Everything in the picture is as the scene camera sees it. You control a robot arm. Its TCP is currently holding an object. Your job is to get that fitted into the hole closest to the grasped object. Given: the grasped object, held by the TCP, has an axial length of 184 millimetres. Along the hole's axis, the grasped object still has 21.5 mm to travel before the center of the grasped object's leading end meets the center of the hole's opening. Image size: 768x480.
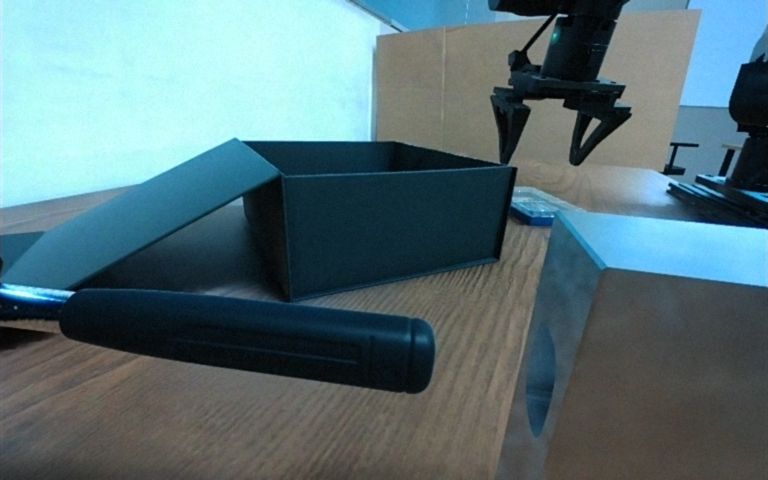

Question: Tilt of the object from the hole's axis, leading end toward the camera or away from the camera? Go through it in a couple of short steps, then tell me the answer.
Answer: If it were straight, the object would be seen about 91° from end-on
It's seen about 84° from end-on
Its tail end leans 91 - 84 = 7° toward the camera, so its leading end points away from the camera
=> away
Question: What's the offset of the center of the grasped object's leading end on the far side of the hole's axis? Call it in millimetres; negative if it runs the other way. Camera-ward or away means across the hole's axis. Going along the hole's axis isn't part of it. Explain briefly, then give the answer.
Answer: Leading end at (434, 357), hole at (538, 377)
Gap along the axis ≈ 21.5 mm
Pushed straight in, it lands at (538, 376)
Its miss has a component of 0.5 px away from the camera
Scale that way ≈ 1.3 px/mm
Offset = 0.5 / 1.3 = 0.4 mm
=> 0.4
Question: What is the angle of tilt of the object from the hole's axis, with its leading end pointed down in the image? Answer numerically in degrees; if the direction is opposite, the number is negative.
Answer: -3
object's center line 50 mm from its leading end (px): (212, 330)
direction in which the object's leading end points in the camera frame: [0.99, 0.10, -0.06]
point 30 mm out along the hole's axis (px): (395, 351)
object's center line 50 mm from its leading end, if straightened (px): (229, 320)
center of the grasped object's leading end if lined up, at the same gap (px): (434, 358)
